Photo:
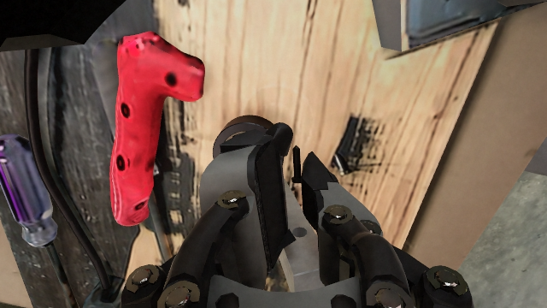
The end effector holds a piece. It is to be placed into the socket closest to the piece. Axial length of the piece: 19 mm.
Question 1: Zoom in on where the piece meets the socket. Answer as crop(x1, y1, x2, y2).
crop(210, 130, 370, 290)
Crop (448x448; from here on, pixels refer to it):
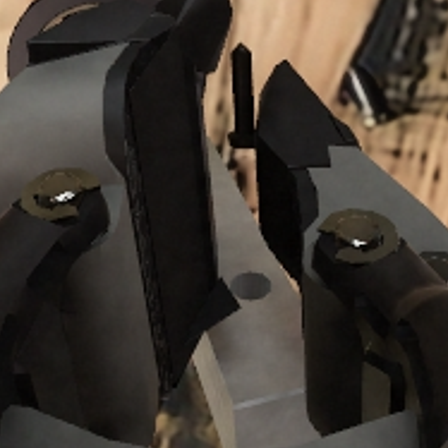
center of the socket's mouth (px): (250, 285)
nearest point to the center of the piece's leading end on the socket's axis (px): (242, 145)
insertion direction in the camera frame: [0.09, 0.91, 0.41]
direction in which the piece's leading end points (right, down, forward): [0.07, 0.97, 0.24]
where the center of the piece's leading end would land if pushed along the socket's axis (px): (253, 285)
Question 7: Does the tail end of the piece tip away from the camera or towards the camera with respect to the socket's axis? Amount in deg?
away, 10.4°
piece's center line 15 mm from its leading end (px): (241, 64)
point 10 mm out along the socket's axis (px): (248, 244)
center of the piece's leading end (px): (245, 144)
